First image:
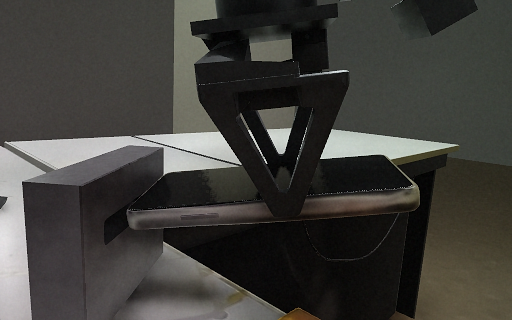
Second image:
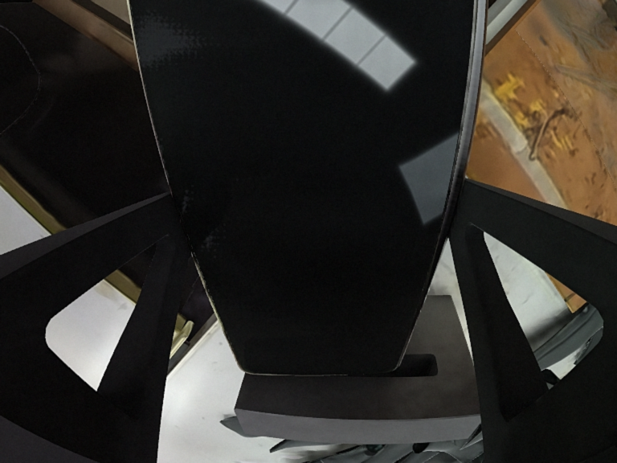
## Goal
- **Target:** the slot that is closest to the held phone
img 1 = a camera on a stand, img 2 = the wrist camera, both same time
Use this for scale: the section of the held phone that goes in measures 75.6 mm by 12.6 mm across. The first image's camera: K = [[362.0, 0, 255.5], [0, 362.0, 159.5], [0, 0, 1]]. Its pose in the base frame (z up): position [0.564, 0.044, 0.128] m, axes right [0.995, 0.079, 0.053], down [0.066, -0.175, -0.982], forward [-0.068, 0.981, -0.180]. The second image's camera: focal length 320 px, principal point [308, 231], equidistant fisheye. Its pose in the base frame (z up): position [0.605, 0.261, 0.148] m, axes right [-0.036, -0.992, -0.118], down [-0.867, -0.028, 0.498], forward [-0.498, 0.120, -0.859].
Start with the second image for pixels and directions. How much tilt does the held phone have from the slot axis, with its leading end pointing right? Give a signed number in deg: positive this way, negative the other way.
-1
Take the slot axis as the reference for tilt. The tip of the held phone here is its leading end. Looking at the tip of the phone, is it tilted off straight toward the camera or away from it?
Away
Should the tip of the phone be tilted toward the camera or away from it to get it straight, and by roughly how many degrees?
Toward the camera, 9°
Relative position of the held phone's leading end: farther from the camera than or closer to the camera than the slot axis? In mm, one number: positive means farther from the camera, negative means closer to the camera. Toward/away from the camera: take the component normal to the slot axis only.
-2.3
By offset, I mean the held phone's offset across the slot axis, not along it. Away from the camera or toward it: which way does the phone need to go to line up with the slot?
away
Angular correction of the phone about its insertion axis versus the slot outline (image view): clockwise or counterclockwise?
clockwise
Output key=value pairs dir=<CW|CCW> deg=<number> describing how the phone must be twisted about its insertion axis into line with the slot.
dir=CW deg=5
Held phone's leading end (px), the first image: [147, 197]
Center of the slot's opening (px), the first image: [134, 210]
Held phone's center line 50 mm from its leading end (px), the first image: [221, 191]
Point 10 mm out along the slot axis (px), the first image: [150, 211]
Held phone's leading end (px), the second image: [320, 366]
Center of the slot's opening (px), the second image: [360, 365]
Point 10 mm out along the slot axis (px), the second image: [361, 352]
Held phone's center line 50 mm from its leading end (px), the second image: [318, 302]
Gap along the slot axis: 1.0 mm
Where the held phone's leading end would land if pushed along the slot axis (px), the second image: [320, 367]
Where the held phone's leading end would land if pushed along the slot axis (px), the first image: [146, 197]
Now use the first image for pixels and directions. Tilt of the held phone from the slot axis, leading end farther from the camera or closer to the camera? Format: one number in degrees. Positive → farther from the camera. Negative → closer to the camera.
4
